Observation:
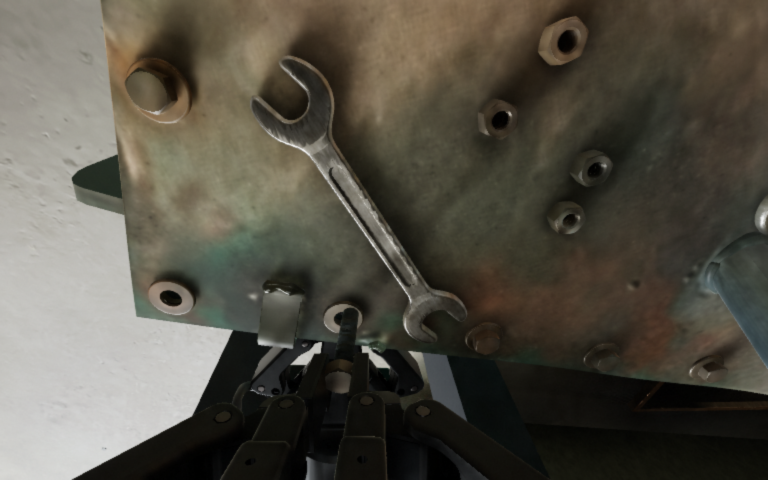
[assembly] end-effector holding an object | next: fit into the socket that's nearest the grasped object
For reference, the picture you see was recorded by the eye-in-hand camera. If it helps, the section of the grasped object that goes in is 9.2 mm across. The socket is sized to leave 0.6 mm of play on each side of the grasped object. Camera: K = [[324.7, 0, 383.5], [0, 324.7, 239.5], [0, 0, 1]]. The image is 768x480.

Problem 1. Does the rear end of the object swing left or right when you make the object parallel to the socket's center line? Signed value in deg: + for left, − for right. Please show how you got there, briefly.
Leading end at (351, 313)
30 mm back along its center line: (344, 353)
If it were straight, that would be at (349, 354)
The difference has a component of 5.5 px left
At about 2.07 px/mm, that's 5.5 / 2.07 = 2.7 mm
Its rear end leans asin(2.7 / 30) = 5° that way, so its leading end points right
Answer: -5
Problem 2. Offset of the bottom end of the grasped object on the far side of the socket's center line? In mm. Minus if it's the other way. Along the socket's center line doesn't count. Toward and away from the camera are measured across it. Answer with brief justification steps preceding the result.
Leading end at (351, 313), socket at (343, 319)
Gap along the axis ≈ 2.7 mm
Pushed straight in, it lands at (351, 309)
Its miss has a component of 9.4 px toward the camera
Scale that way ≈ 1.35 px/mm
Offset = 9.4 / 1.35 = 7.0 mm
Answer: -7.0
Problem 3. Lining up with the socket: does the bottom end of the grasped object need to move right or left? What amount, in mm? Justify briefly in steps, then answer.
Leading end at (351, 313), socket at (343, 319)
Gap along the axis ≈ 2.7 mm
Pushed straight in, it lands at (351, 309)
Its miss has a component of 7.2 px right
Scale that way ≈ 1.74 px/mm
Offset = 7.2 / 1.74 = 4.1 mm
Answer: Left, 4.1 mm
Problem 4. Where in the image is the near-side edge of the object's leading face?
(351, 306)
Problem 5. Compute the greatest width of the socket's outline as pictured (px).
19 px
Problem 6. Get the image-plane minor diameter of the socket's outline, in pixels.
15 px
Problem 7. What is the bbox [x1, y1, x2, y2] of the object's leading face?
[343, 306, 358, 319]
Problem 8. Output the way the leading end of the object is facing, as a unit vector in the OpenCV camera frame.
[0.02, -0.46, 0.89]
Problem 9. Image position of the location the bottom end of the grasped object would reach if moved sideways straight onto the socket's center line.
(343, 322)
